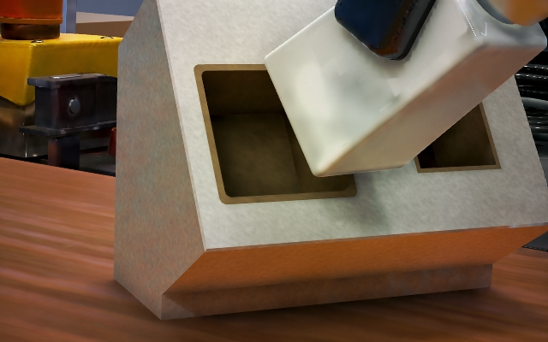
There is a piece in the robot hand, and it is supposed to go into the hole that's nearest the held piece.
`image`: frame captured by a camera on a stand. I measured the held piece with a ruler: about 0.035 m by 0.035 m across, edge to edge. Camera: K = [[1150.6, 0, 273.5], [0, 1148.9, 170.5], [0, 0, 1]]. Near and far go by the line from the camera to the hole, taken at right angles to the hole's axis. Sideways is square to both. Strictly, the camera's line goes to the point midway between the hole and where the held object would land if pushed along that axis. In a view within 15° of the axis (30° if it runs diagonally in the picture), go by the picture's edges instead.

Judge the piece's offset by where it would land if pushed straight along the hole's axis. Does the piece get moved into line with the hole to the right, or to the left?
left
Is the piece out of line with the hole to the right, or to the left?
right
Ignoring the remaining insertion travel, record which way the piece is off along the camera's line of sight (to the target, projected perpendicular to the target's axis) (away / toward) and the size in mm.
Away, 8.6 mm
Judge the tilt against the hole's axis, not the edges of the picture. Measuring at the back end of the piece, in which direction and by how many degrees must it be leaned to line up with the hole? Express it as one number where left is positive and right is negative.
+6°
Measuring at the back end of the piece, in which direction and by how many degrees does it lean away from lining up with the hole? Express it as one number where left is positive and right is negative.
-6°
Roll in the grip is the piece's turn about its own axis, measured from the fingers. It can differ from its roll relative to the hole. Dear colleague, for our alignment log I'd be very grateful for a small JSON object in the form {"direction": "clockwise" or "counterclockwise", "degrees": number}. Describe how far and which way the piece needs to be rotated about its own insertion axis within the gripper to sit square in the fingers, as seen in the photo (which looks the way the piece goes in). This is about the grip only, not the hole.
{"direction": "clockwise", "degrees": 9}
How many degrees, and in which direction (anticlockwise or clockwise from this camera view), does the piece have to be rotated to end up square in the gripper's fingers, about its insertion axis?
9°, clockwise
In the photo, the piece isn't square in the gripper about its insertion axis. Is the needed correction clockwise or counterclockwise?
Clockwise
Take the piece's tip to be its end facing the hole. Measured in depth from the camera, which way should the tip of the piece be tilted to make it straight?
Away from the camera
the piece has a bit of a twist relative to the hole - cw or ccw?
ccw
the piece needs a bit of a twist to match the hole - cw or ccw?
cw
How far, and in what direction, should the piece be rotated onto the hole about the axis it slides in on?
10 degrees clockwise
